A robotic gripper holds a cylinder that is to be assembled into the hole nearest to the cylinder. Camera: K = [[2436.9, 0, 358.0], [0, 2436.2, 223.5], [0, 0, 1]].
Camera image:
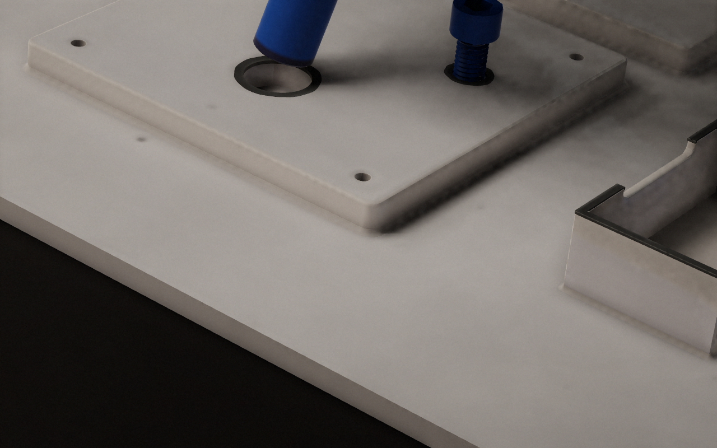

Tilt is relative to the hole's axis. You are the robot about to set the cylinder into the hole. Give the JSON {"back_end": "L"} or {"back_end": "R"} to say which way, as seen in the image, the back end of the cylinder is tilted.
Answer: {"back_end": "R"}

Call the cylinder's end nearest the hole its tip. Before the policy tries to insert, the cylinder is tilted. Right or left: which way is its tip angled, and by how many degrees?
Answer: Left, 15 degrees
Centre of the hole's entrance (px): (277, 76)
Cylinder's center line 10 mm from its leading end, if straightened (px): (285, 16)
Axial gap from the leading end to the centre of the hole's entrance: 6 mm
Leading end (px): (282, 52)
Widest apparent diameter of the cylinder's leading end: 63 px
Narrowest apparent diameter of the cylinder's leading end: 23 px
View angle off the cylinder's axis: 69°

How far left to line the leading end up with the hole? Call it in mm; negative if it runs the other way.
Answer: 1

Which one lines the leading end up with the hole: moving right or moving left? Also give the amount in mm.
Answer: 1 mm left

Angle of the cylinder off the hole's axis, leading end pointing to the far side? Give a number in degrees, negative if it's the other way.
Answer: -5
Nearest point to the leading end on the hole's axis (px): (279, 56)
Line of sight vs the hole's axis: 62°
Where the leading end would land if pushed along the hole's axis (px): (280, 72)
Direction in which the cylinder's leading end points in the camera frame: [-0.35, 0.84, 0.41]

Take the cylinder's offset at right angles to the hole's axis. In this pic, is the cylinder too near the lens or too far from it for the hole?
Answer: Too far

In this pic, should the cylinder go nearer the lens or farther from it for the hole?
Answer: Nearer
